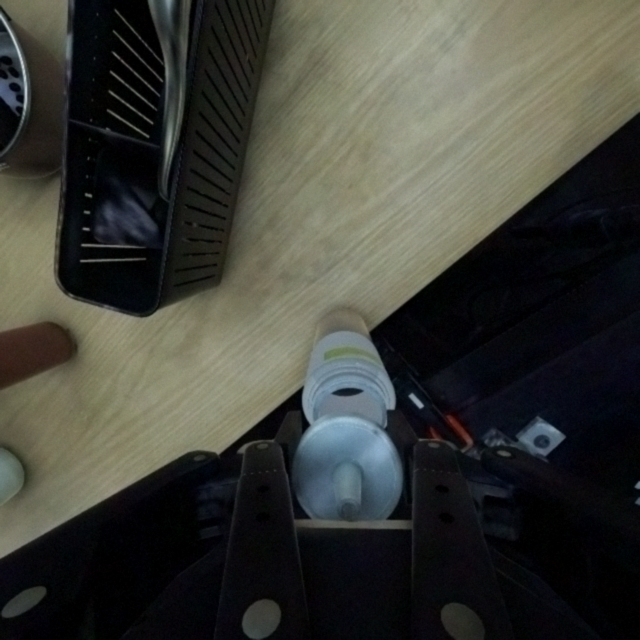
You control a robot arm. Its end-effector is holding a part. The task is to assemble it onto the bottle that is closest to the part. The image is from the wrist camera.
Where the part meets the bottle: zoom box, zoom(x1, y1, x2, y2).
zoom(190, 320, 510, 640)
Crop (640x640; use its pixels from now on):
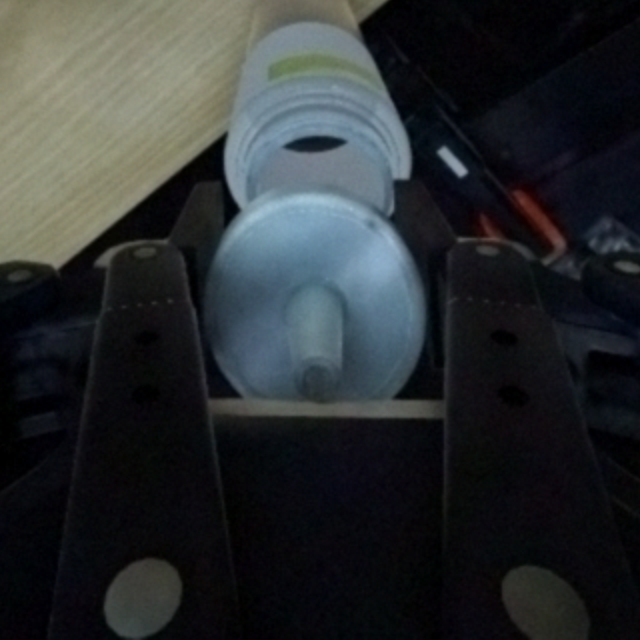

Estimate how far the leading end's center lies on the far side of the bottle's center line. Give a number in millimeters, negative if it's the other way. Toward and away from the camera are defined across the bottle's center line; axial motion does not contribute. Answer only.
4.3

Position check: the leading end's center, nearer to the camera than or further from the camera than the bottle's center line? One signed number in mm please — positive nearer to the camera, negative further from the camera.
-4.3

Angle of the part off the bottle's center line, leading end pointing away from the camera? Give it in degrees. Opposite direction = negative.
20
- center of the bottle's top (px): [320, 194]
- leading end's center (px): [312, 287]
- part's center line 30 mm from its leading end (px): [316, 367]
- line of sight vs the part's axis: 20°
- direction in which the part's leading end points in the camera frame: [0.07, 0.12, 0.99]
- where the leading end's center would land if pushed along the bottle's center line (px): [307, 211]
